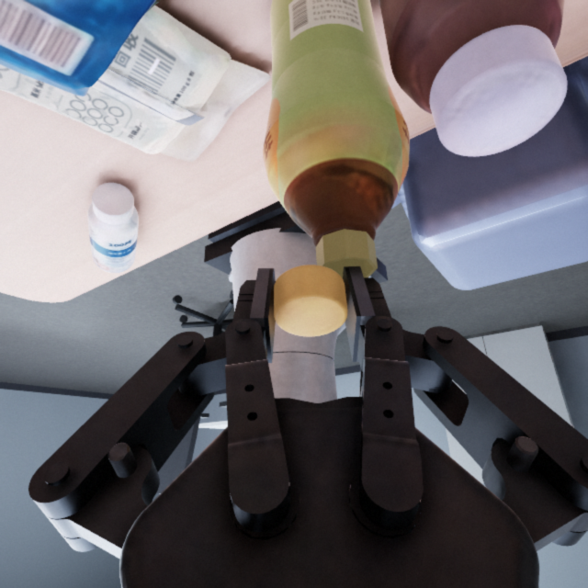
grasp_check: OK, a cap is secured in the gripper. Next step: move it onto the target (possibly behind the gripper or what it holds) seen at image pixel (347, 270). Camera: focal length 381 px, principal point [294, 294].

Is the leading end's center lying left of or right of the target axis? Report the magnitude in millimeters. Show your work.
Leading end at [309, 287], target at [347, 270]
Gap along the axis ≈ 5.1 mm
Pushed straight on, it lands at [308, 277]
Its miss has a component of 39.1 px left
Scale that way ≈ 2.31 px/mm
Offset = 39.1 / 2.31 = 16.9 mm
Answer: left, 16.9 mm
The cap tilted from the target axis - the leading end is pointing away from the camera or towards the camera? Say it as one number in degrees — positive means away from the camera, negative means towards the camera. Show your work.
If it were straight, the cap would be seen about 66° from end-on
It's seen about 50° from end-on
Its tail end leans 66 - 50 = 16° towards the camera, so its leading end points away from the camera
Answer: 16
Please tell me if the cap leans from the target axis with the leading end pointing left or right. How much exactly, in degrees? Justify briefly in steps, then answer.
Leading end at [309, 287]
10 mm back along its center line: [310, 305]
If it were straight, that would be at [310, 309]
The difference has a component of 0.4 px right
At about 2.36 px/mm, that's 0.4 / 2.36 = 0.2 mm
Its tail end leans asin(0.2 / 10) = 1° that way, so its leading end points left
Answer: left, 1 degree
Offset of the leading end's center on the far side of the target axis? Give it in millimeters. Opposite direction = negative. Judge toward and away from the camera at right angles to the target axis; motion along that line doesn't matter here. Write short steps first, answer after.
Leading end at [309, 287], target at [347, 270]
Gap along the axis ≈ 5.1 mm
Pushed straight on, it lands at [308, 277]
Its miss has a component of 3.2 px away from the camera
Scale that way ≈ 1.0 px/mm
Offset = 3.2 / 1.0 = 3.2 mm
Answer: 3.2
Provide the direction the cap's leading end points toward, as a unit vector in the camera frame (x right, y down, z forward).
[-0.02, -0.78, 0.63]
